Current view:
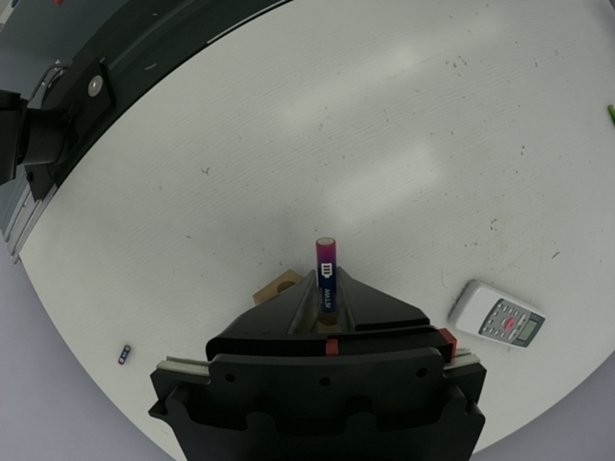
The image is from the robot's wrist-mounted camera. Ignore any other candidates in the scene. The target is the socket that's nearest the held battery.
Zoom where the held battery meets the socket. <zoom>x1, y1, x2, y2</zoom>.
<zoom>270, 240, 370, 340</zoom>
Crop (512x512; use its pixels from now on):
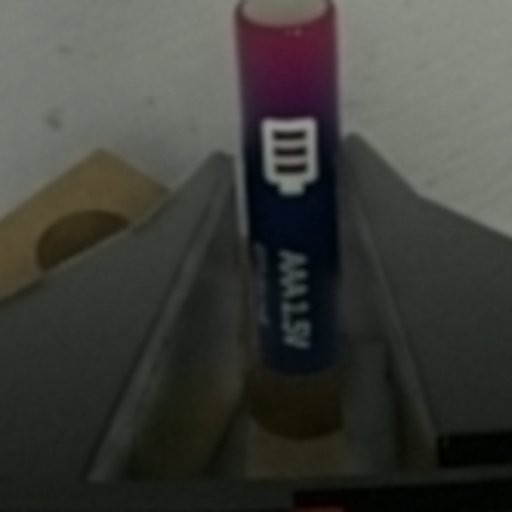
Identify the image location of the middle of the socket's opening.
(303,391)
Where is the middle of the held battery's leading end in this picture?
(301,357)
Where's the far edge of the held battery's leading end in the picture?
(300,330)
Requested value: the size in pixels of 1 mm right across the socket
8.8
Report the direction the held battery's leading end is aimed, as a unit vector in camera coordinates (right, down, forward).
[0.08, 0.91, 0.41]
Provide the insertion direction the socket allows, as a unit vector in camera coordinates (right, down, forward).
[0.07, 0.82, 0.56]
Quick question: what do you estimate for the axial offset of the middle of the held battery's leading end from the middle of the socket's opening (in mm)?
4.1 mm
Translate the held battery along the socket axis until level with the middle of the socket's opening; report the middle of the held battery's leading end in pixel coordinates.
(301,380)
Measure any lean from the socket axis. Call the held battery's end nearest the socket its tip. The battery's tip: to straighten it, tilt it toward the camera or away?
Away, by 10°.
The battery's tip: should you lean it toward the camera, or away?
away
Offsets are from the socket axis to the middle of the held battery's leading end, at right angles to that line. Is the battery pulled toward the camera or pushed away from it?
pushed
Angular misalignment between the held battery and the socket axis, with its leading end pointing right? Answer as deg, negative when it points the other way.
1
